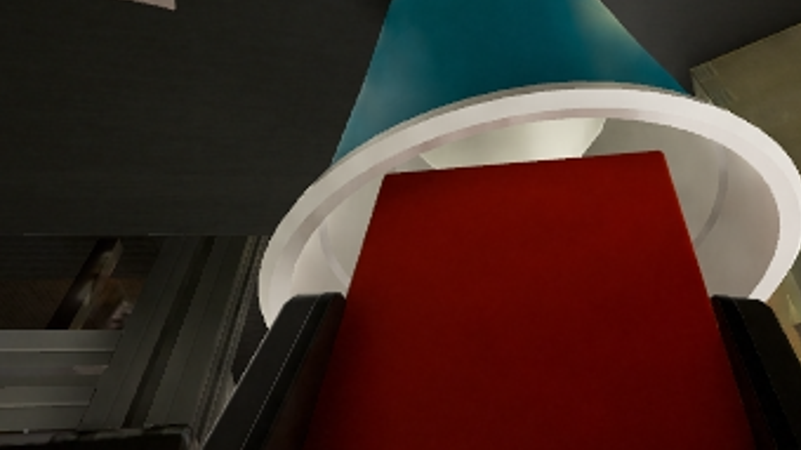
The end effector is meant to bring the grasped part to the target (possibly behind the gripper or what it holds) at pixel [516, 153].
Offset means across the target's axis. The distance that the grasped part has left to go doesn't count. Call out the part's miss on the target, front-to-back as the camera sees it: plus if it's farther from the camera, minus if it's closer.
-12.5 mm
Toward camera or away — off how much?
12.5 mm toward the camera.
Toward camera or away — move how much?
12.5 mm away from the camera.
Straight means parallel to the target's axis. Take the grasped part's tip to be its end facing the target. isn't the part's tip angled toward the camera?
no
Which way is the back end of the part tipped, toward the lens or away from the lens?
Toward the lens
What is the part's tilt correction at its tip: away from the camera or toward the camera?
The tip needs 3° toward the camera.
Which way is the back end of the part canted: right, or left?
It's canted left.
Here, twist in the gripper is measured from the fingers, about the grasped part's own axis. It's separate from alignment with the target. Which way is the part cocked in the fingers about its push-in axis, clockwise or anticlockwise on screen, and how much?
anticlockwise, 6°
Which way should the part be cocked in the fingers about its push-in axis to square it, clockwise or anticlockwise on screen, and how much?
clockwise, 6°
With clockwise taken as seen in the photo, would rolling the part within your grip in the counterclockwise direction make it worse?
Yes
